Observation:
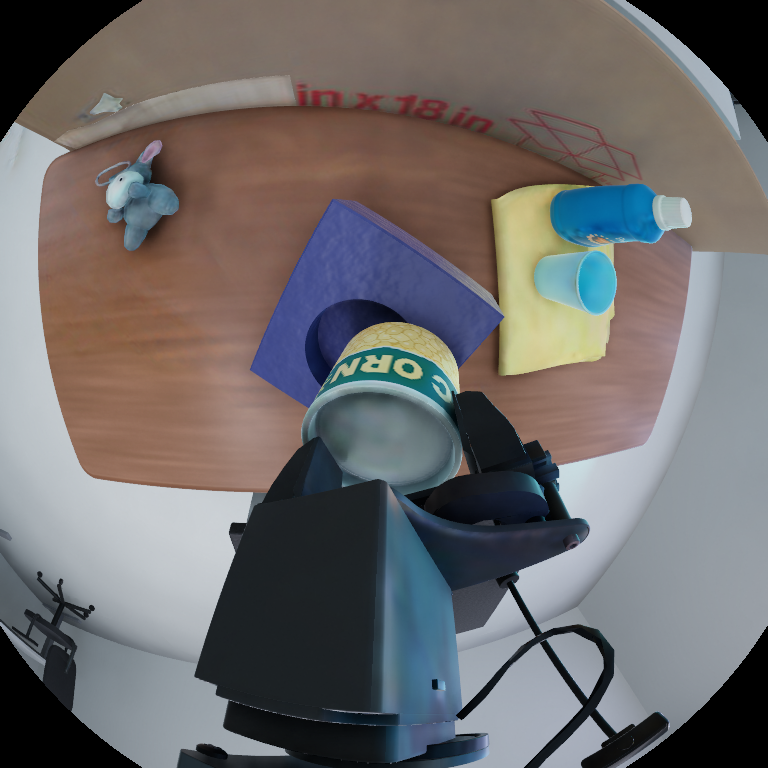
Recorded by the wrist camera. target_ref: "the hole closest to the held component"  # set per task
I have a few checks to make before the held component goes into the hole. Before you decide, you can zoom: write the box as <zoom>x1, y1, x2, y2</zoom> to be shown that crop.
<zoom>230, 180, 560, 510</zoom>
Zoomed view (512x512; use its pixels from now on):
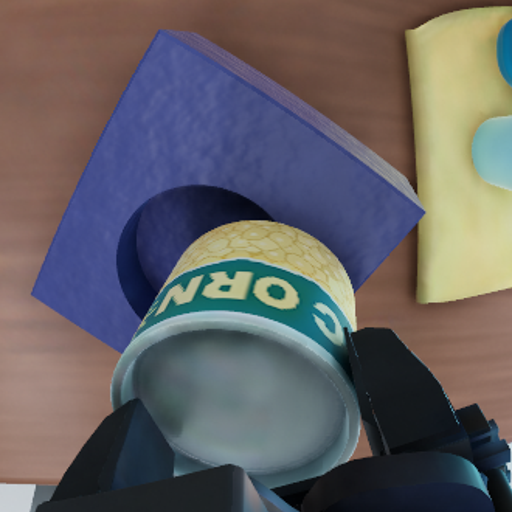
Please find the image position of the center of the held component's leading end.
[260, 306]
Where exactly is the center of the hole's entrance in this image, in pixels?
[203, 275]
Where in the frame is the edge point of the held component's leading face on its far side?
[232, 371]
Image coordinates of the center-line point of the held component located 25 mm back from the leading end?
[250, 349]
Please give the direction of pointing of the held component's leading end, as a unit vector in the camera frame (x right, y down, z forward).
[0.16, -0.54, 0.83]
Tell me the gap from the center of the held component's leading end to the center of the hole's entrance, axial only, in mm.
5.8
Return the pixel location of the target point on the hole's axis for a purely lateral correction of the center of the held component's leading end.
[199, 282]
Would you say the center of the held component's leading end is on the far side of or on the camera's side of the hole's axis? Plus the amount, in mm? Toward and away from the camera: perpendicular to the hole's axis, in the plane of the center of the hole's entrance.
0.0 mm
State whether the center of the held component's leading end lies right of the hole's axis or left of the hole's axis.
right
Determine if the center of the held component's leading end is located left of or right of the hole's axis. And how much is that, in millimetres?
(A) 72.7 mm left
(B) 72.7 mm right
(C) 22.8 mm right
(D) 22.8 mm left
C
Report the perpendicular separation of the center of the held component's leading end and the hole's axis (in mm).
22.8
